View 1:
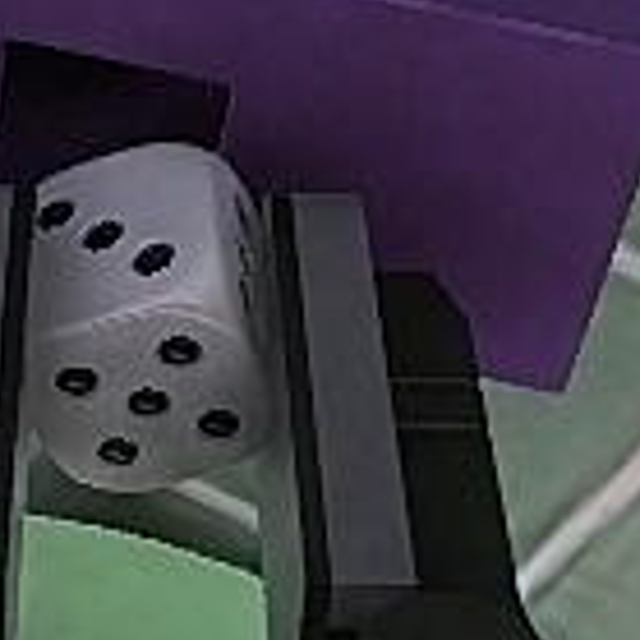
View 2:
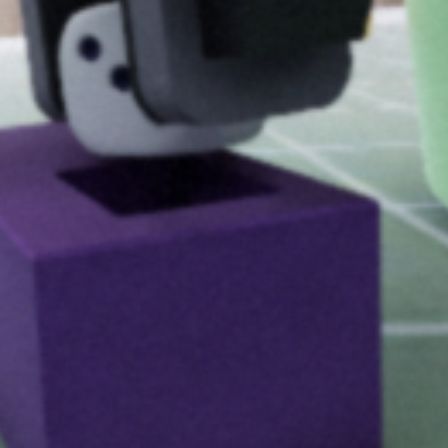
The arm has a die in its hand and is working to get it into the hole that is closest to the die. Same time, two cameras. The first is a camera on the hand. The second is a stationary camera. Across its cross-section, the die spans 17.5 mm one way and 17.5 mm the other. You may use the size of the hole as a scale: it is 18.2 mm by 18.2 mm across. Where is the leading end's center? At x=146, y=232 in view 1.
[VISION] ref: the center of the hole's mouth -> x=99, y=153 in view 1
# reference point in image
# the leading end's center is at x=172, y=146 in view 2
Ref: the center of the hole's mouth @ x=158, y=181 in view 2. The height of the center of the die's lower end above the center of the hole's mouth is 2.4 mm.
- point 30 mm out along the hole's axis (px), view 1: x=29, y=450
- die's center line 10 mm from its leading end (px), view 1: x=147, y=328
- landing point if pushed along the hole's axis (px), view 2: x=173, y=166
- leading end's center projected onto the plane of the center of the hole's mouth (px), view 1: x=150, y=211

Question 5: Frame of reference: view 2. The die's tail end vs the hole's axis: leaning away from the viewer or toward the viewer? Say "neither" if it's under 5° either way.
away

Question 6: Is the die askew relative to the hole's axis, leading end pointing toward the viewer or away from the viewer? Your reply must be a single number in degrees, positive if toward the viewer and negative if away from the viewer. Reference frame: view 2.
7

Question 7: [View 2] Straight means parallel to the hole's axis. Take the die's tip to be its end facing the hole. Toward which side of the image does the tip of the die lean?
Right

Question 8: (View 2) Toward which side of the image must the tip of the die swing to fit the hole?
Left

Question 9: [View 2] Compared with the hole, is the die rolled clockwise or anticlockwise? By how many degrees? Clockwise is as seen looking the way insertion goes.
31° anticlockwise

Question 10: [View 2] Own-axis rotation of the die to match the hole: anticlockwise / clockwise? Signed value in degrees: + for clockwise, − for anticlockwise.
31

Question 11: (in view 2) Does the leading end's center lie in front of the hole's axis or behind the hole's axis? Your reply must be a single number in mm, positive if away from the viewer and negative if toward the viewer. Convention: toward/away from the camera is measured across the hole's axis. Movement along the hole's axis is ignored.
6.3

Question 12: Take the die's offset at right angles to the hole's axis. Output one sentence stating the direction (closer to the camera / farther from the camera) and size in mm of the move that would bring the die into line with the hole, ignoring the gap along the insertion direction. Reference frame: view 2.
Move it 6.3 mm closer to the camera.
